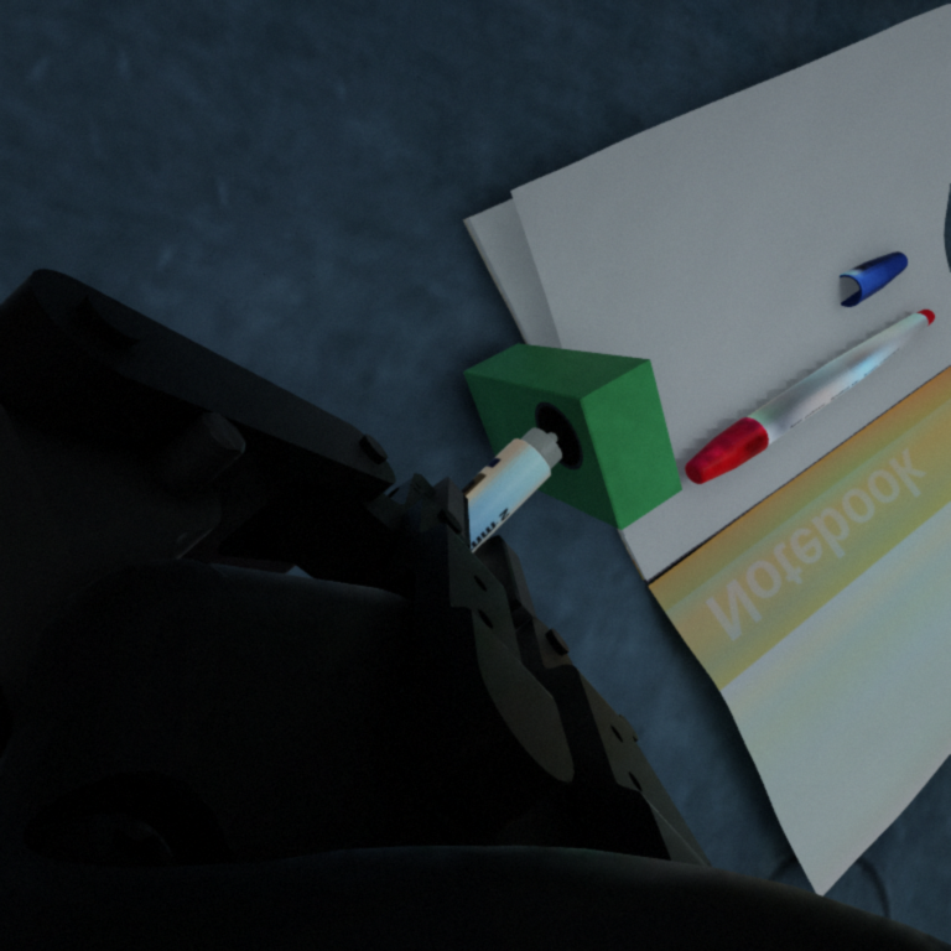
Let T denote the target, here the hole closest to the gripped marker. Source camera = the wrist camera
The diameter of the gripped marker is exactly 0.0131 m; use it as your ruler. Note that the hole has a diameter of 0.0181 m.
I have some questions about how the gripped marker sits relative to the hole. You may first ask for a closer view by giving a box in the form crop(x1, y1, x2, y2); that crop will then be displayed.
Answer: crop(390, 280, 670, 560)
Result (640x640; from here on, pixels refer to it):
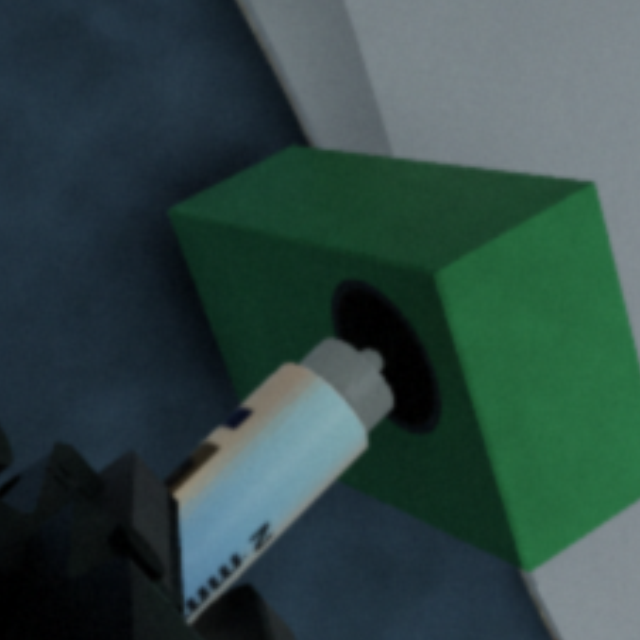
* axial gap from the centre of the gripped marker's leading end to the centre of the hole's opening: 4 mm
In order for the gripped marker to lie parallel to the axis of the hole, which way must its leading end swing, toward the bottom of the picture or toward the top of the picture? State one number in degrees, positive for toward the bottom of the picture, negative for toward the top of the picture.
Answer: 13
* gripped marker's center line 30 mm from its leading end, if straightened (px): [156, 482]
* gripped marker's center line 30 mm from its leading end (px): [192, 536]
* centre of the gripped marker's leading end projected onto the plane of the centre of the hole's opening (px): [406, 337]
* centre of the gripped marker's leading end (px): [378, 354]
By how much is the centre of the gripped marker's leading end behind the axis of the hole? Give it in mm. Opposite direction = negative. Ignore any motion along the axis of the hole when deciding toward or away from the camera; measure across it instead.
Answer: -8
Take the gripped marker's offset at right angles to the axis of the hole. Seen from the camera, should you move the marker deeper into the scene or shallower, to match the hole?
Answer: Deeper
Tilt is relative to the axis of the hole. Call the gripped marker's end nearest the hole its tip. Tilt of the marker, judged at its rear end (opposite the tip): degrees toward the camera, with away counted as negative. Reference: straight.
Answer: -3°
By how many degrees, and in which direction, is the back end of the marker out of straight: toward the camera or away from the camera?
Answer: 3°, away from the camera
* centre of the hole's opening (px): [384, 358]
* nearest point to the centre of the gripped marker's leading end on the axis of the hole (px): [357, 373]
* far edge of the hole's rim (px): [357, 373]
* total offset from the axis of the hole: 8 mm
